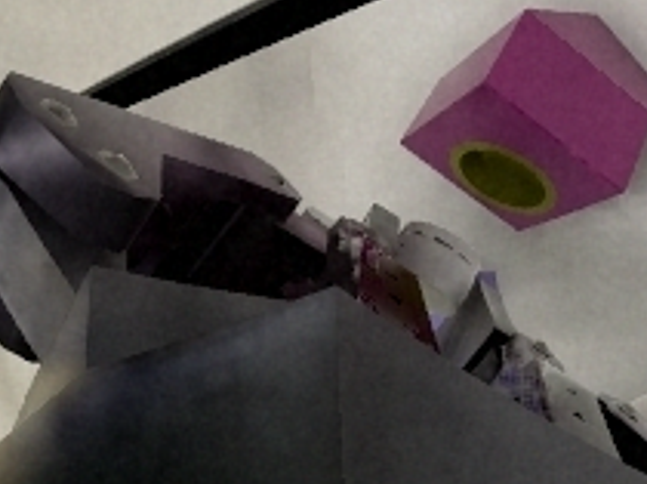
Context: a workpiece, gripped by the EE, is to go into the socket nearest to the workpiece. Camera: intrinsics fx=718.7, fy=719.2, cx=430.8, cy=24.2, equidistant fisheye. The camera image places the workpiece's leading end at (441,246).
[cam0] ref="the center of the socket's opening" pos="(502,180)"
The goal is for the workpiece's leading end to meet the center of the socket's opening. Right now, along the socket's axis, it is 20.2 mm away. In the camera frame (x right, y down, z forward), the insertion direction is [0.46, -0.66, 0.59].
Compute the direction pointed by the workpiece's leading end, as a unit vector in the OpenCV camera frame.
[0.46, -0.64, 0.61]
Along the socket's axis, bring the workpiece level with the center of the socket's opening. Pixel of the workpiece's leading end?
(477,182)
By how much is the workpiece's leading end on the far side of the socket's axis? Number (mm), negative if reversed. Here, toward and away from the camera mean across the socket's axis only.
7
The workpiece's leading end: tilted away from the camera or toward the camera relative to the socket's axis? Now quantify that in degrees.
away, 1°
